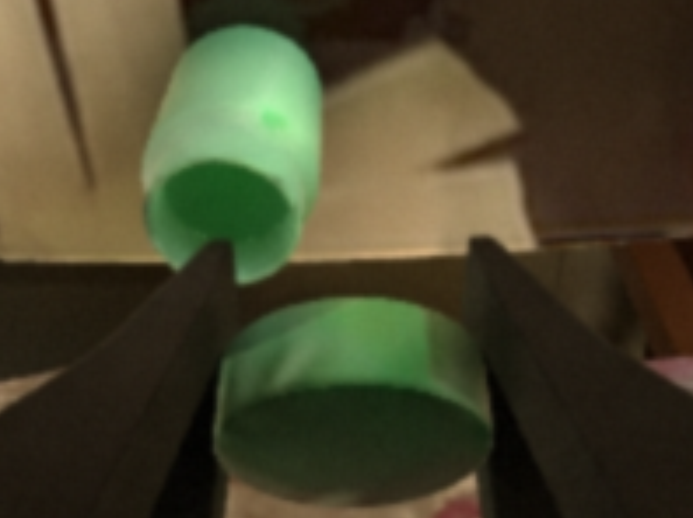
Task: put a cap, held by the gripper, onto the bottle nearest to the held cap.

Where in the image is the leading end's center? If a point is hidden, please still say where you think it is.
[352, 371]
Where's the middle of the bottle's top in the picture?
[221, 224]
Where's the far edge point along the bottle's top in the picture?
[218, 287]
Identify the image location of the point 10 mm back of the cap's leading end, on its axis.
[353, 448]
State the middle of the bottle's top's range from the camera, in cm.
14.5 cm
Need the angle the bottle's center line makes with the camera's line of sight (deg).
34.7
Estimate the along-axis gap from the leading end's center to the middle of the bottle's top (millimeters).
41
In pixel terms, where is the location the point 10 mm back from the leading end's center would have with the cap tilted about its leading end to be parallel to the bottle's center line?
[353, 435]
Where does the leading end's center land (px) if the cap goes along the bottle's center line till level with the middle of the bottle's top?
[347, 183]
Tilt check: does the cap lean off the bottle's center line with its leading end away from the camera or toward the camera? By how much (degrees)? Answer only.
14.4° toward
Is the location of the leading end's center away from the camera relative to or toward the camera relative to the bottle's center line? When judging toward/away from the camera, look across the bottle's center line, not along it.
toward
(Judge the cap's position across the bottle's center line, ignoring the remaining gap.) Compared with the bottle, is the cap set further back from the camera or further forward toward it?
Further forward
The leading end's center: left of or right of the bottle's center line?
right
